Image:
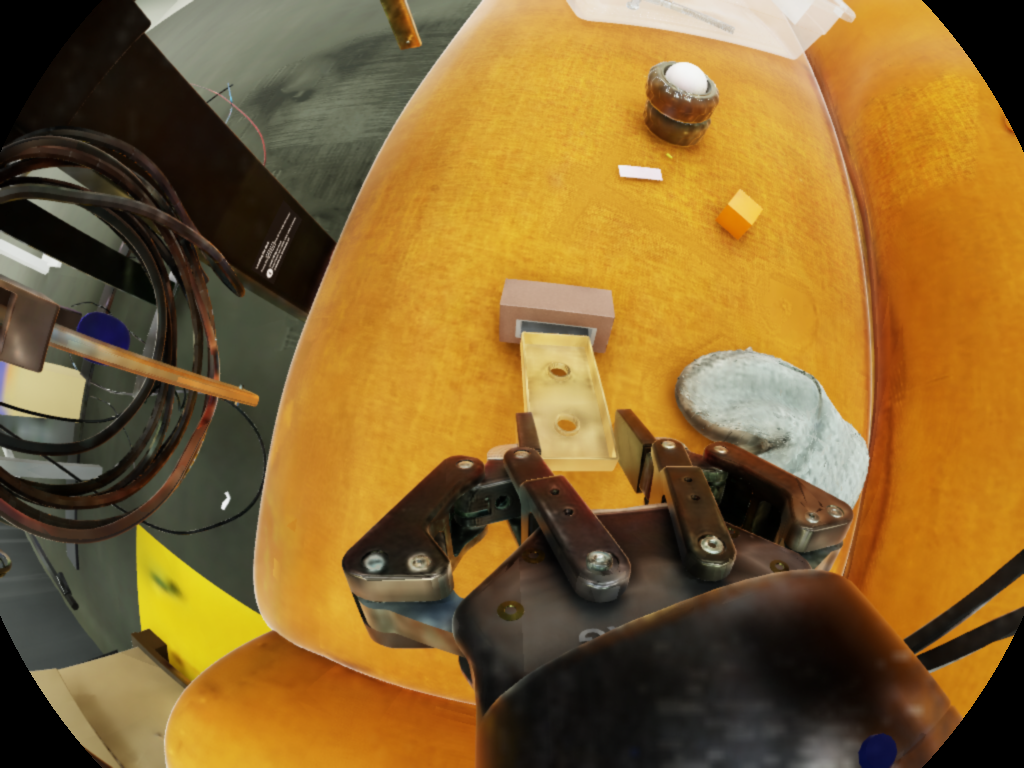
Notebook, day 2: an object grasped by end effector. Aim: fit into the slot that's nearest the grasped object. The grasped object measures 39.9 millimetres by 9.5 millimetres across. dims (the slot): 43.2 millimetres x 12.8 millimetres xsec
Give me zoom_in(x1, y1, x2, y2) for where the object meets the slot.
zoom_in(460, 290, 680, 510)
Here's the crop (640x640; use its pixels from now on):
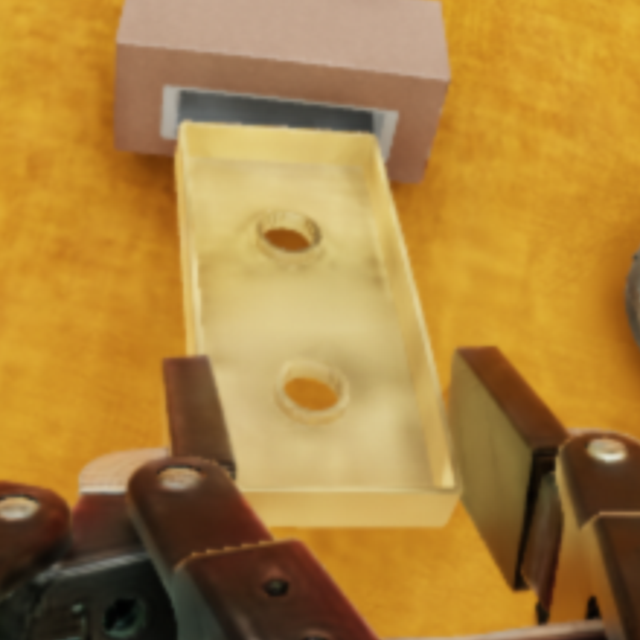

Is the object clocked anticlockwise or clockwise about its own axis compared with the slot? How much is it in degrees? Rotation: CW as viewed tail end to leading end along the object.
2.5° clockwise

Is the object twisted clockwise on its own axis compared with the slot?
Yes

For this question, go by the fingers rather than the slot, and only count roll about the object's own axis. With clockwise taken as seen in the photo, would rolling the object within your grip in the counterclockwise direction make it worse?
No

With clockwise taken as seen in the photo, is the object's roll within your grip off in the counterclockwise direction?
No

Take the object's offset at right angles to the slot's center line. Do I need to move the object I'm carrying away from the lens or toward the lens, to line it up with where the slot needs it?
I need to move it away from the lens.

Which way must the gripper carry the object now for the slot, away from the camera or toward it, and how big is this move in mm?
Away from the camera, 1.7 mm.

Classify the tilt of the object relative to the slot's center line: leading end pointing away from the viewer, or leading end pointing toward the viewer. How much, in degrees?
3.8° away

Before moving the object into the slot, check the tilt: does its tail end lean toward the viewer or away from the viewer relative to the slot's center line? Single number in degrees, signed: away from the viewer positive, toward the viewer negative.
-3.8

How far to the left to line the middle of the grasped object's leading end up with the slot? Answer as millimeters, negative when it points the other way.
-0.3

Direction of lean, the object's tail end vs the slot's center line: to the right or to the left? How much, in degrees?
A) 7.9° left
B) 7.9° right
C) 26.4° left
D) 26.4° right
B

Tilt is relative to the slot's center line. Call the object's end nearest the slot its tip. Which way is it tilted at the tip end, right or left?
left
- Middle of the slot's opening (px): (278, 124)
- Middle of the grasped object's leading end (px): (275, 144)
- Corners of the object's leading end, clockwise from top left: (179, 119), (375, 132), (366, 169), (174, 157)
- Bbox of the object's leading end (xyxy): [174, 119, 375, 169]
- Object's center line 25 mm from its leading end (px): (289, 228)
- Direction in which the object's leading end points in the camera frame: [-0.02, -0.70, 0.71]
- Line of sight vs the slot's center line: 40.5°
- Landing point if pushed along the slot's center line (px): (277, 118)
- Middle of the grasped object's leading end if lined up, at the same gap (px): (276, 151)
